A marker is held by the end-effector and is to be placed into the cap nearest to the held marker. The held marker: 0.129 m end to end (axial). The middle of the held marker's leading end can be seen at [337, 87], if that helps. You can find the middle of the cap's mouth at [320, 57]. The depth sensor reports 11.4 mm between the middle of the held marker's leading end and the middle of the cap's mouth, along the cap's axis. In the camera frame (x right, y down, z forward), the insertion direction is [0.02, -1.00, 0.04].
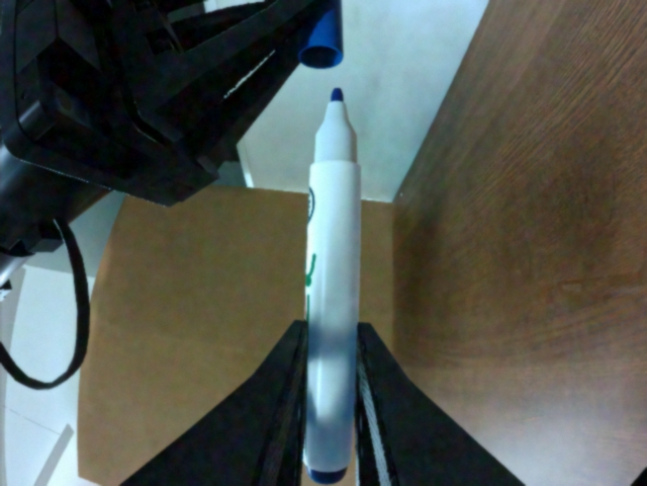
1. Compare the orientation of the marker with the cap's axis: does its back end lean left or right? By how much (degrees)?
1 degree left
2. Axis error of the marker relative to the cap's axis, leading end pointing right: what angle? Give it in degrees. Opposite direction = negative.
1
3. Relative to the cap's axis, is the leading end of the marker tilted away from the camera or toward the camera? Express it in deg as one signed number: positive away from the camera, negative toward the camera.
1
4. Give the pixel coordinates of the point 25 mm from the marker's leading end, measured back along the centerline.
[335, 159]
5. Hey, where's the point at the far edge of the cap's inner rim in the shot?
[320, 67]
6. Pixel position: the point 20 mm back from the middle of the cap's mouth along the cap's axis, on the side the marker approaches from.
[319, 108]
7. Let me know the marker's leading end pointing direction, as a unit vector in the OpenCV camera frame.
[0.03, -1.00, 0.05]
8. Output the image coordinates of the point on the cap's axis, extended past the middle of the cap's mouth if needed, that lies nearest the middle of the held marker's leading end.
[319, 85]
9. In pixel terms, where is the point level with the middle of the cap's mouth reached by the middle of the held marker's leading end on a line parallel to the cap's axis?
[337, 59]
